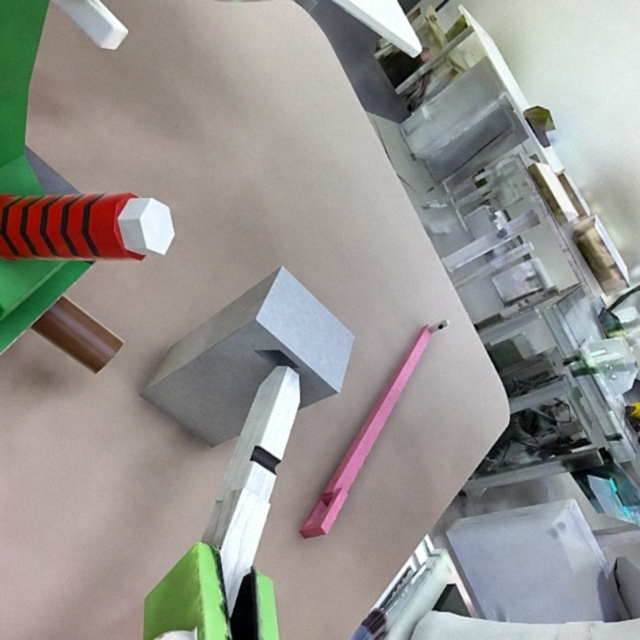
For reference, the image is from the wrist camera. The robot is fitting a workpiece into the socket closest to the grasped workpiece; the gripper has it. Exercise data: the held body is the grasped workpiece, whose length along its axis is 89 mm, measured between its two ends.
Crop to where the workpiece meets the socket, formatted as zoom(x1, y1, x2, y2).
zoom(190, 350, 370, 530)
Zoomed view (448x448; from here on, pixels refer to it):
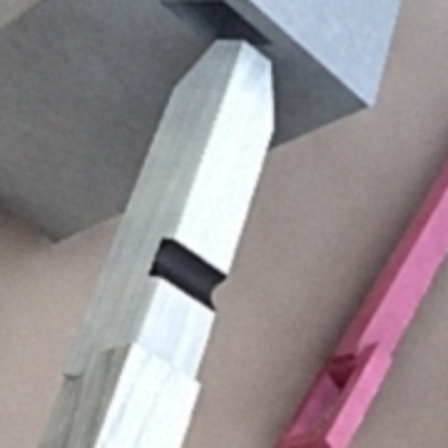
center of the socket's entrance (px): (216, 22)
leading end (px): (244, 50)
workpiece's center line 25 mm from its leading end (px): (199, 177)
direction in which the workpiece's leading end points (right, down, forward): [0.23, -0.70, 0.68]
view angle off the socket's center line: 50 degrees
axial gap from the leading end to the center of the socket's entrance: 2.0 mm
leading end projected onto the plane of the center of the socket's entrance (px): (247, 41)
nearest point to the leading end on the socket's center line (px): (212, 31)
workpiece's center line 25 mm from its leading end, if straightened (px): (198, 171)
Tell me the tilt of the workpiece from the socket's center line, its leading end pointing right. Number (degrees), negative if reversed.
-1
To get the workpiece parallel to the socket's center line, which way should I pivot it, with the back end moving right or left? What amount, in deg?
1 degree left
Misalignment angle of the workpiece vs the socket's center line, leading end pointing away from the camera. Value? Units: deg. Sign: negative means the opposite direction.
-3
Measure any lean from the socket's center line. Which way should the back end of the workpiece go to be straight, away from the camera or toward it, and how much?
Toward the camera, 3 degrees.
